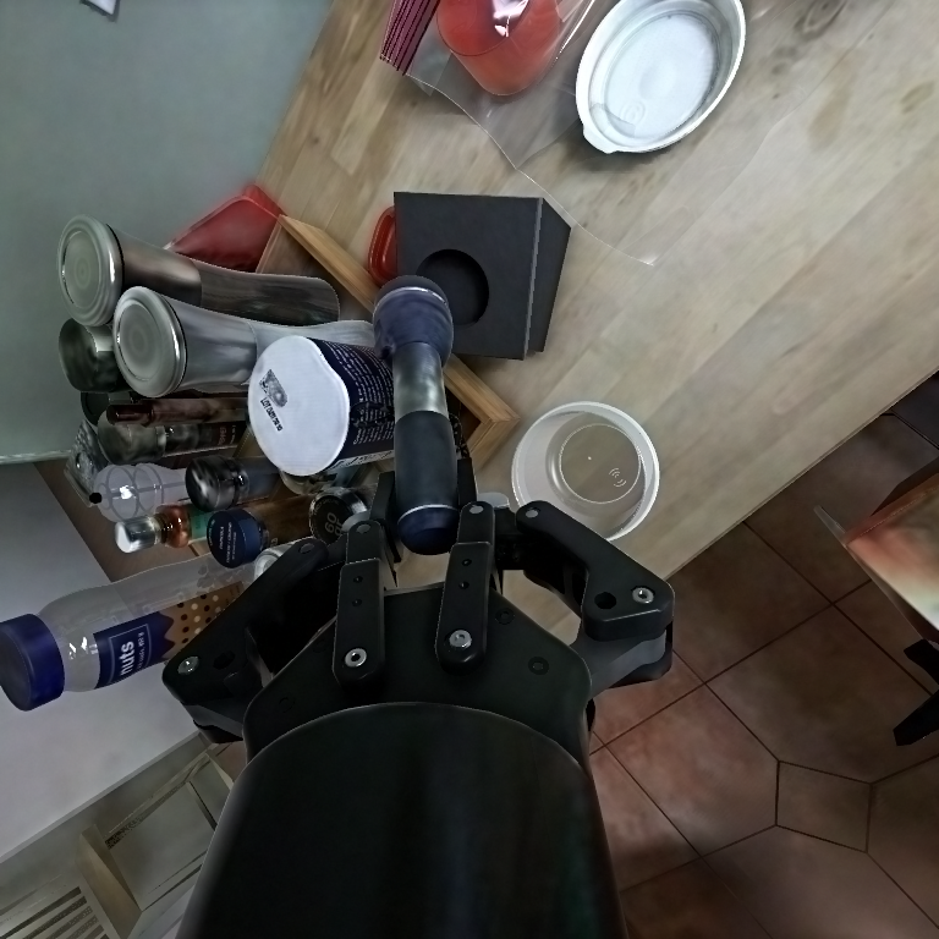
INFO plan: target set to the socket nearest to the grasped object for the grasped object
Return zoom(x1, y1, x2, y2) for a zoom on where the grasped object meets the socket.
zoom(70, 110, 560, 600)
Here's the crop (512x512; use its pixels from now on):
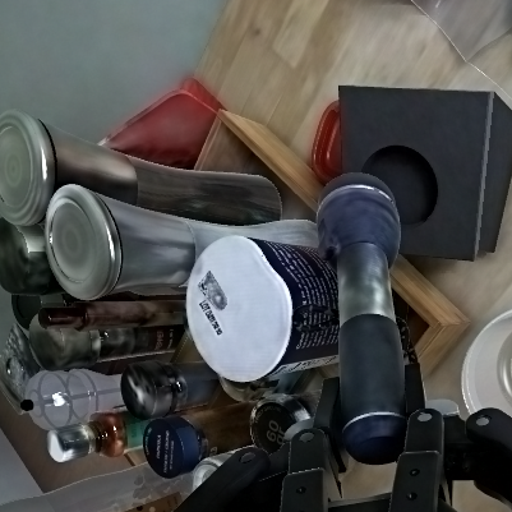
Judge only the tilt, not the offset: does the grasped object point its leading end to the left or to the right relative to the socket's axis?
left
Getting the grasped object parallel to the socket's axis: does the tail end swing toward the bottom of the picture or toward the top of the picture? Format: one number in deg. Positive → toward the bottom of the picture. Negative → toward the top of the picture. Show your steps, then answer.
Leading end at [357, 207]
50 mm back along its center line: [362, 267]
If it were straight, that would be at [323, 231]
The difference has a component of 38.4 px toward the bottom of the picture
At about 2.08 px/mm, that's 38.4 / 2.08 = 18.5 mm
Its tail end leans asin(18.5 / 50) = 22° that way, so its leading end points toward the top of the picture
=> -22
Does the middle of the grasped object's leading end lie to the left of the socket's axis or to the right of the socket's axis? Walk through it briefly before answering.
Leading end at [357, 207], socket at [397, 189]
Gap along the axis ≈ 40.7 mm
Pushed straight in, it lands at [377, 193]
Its miss has a component of 20.2 px to the left
Scale that way ≈ 1.58 px/mm
Offset = 20.2 / 1.58 = 12.8 mm
=> left
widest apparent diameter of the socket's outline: 86 px
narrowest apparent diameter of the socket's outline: 77 px
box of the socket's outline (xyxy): [358, 145, 437, 230]
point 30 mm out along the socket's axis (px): [384, 200]
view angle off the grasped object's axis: 34°
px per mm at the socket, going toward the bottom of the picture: 1.7
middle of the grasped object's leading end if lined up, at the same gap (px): [379, 204]
